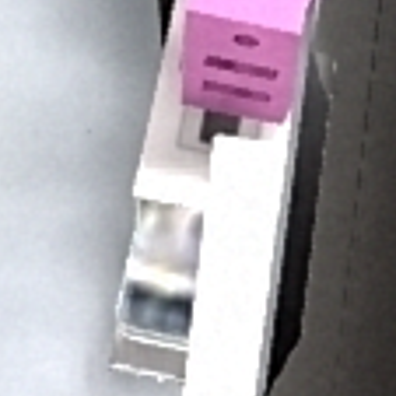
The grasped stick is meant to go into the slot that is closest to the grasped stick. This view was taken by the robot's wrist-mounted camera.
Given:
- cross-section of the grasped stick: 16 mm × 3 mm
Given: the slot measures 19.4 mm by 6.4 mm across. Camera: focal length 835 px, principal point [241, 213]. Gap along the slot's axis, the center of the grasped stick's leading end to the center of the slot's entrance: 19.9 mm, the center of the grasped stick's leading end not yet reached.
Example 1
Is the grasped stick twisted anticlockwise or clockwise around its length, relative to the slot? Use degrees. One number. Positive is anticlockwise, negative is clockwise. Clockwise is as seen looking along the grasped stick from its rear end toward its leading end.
-0.5
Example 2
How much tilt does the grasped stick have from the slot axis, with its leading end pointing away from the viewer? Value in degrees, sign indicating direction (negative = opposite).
+17.9
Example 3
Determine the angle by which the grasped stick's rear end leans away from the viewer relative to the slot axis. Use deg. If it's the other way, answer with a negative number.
-17.9
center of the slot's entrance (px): [240, 67]
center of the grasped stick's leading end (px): [245, 142]
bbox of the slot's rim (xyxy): [202, 54, 279, 80]
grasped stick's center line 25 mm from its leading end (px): [238, 227]
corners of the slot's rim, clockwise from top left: [203, 54], [279, 70], [276, 80], [202, 65]
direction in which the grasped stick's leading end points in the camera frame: [0.07, -0.83, 0.56]
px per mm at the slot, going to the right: 3.9
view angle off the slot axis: 64.2 degrees
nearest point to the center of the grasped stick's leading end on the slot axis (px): [225, 139]
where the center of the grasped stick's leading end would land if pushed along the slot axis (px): [260, 70]
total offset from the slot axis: 5.1 mm
